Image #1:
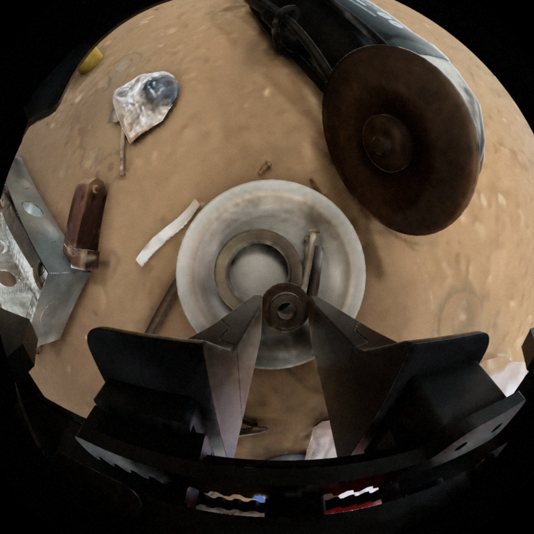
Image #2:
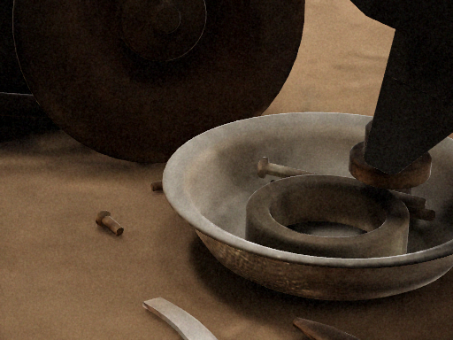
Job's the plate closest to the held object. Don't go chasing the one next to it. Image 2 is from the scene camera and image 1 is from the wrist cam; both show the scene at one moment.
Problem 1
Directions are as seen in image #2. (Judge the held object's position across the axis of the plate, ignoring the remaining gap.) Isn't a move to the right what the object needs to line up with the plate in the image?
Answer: No

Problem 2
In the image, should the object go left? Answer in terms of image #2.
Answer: Yes

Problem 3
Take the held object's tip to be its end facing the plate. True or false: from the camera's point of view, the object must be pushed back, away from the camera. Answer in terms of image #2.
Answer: False
